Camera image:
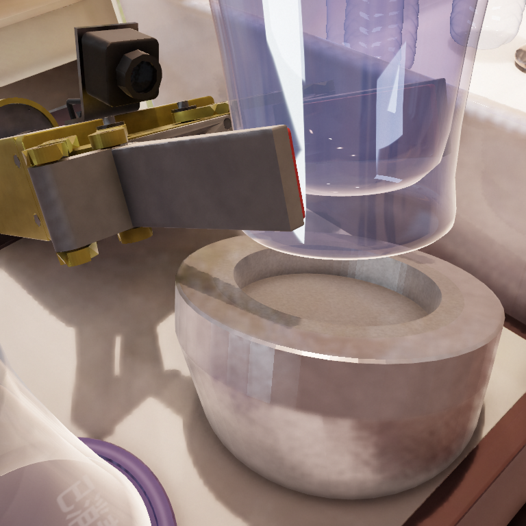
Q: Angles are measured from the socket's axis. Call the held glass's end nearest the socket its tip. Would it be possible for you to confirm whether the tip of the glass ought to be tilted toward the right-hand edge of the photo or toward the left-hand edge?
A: It ought to be tilted toward the left-hand edge.
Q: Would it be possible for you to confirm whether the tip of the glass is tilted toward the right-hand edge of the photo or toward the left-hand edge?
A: It is tilted toward the right-hand edge.
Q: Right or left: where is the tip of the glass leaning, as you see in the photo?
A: right
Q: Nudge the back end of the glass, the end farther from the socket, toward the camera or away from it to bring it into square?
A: Away from it
